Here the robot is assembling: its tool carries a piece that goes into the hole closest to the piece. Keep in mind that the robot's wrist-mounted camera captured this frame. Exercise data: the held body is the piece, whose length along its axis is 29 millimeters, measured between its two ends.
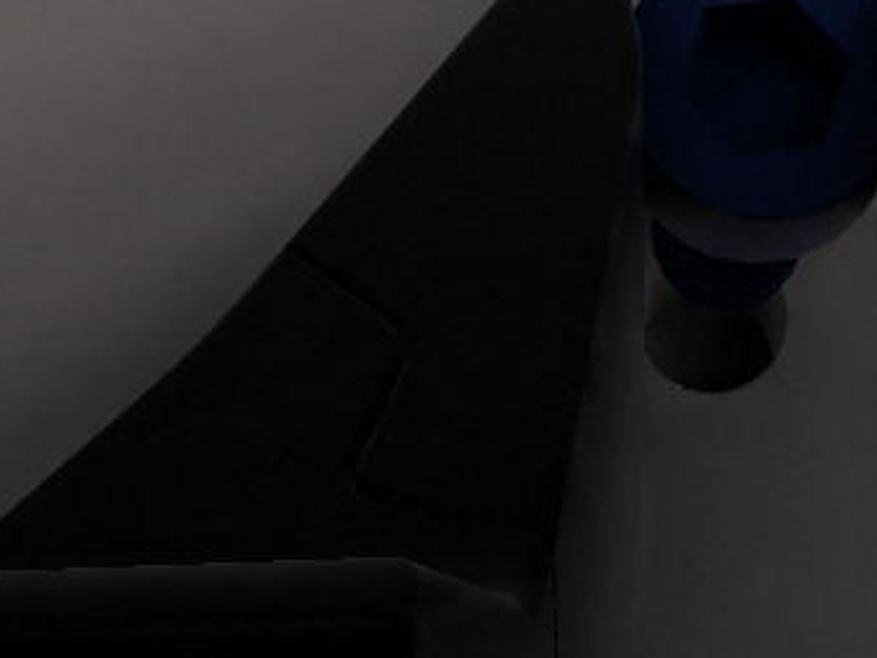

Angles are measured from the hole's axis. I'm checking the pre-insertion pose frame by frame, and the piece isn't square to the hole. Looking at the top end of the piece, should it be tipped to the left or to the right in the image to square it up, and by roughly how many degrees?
To the left, about 1.6°
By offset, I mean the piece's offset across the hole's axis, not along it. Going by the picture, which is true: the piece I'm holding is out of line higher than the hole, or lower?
higher
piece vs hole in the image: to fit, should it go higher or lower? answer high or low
low
